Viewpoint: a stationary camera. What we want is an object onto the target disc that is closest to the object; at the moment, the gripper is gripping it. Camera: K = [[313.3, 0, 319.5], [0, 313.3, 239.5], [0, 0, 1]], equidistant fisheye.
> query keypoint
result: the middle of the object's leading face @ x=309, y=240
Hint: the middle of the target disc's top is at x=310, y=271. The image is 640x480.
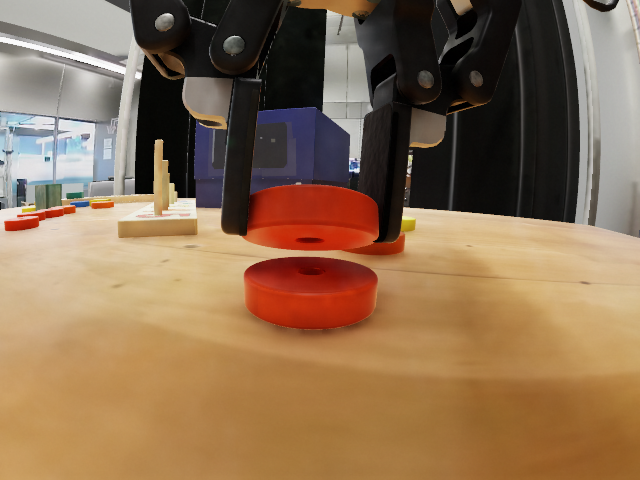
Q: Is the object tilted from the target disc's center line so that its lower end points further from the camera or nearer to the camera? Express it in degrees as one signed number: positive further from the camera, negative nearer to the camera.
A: -21
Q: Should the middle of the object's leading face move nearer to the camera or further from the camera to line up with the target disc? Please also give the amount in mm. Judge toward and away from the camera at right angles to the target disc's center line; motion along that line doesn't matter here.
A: further, 1 mm
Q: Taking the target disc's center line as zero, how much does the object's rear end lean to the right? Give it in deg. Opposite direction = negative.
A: -1
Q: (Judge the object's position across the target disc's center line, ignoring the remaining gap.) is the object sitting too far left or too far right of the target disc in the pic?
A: too far left
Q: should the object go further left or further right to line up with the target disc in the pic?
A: further right
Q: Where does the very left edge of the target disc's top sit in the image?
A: x=244, y=268
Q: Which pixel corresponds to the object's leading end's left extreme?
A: x=241, y=239
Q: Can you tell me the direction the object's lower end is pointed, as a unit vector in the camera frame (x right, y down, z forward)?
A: [-0.01, 0.98, -0.19]
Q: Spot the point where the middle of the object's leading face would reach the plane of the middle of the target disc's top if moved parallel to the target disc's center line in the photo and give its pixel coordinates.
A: x=308, y=271
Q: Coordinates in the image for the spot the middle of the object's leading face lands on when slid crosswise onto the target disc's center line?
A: x=311, y=240
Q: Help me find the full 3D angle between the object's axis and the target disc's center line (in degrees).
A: 21 degrees
